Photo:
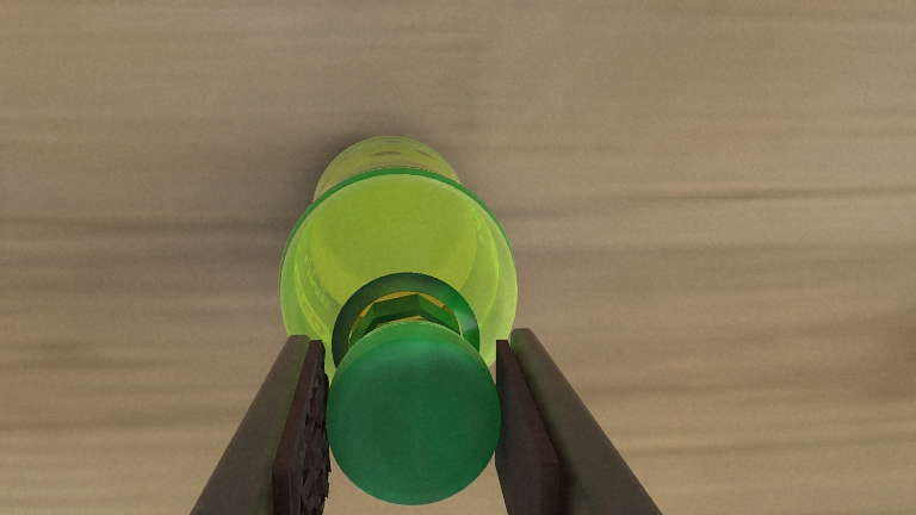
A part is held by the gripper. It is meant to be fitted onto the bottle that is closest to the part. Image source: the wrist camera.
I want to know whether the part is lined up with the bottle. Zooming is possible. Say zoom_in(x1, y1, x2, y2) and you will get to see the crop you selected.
zoom_in(270, 200, 520, 450)
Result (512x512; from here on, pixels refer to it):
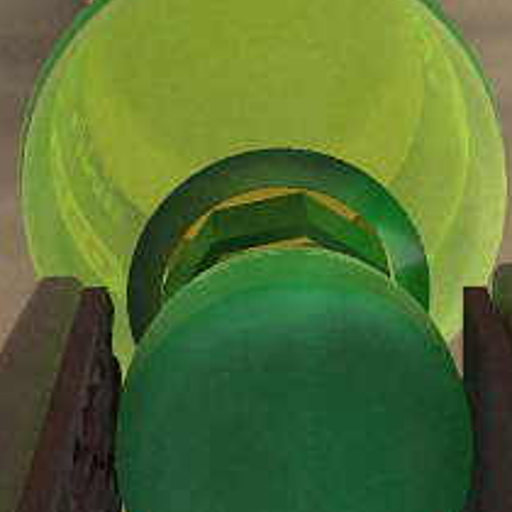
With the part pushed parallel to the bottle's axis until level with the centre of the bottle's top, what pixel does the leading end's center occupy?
[283, 345]
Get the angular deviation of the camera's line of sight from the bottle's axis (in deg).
20°
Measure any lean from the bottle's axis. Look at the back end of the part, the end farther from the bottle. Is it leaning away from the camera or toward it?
Toward it
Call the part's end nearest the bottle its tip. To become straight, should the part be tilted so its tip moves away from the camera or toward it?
It should be tilted so its tip moves toward the camera.
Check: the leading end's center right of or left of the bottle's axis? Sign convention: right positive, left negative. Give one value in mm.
-0.1
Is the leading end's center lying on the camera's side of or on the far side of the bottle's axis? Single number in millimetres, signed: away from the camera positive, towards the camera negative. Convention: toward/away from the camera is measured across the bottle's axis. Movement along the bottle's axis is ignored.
0.4
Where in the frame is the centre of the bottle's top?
[284, 341]
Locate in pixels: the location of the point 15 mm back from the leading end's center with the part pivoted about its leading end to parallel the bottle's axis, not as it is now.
[299, 476]
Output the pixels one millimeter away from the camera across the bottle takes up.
9.6
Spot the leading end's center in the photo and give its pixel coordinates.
[290, 404]
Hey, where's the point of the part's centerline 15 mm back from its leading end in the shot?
[297, 463]
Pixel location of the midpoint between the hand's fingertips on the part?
[292, 417]
